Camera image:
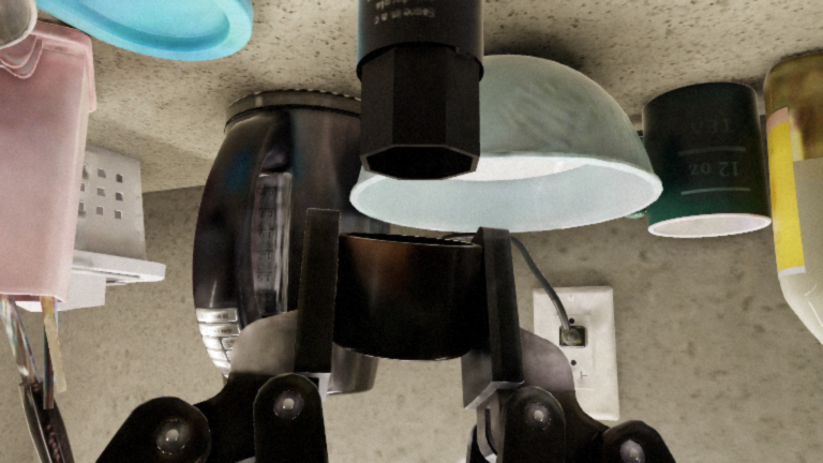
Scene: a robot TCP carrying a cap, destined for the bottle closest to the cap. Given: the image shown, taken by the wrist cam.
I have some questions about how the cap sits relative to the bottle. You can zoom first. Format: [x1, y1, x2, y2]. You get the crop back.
[240, 0, 600, 360]
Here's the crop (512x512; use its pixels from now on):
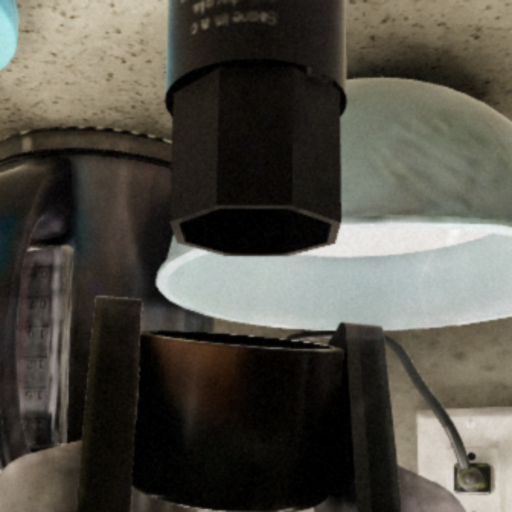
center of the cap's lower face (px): [241, 338]
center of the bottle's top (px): [255, 233]
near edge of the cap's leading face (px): [237, 345]
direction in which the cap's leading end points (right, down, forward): [0.10, -0.99, -0.05]
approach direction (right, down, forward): [0.01, -0.98, 0.19]
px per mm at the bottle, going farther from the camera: 1.9
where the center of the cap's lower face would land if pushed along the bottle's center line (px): [242, 243]

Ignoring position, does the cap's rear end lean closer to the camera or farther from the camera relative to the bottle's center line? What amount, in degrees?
farther, 13.9 deg

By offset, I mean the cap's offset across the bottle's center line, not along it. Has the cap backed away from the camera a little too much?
Yes

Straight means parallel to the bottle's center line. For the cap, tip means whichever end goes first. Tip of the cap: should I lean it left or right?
Left.

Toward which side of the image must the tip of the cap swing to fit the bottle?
Left
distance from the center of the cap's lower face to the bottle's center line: 6.0 mm
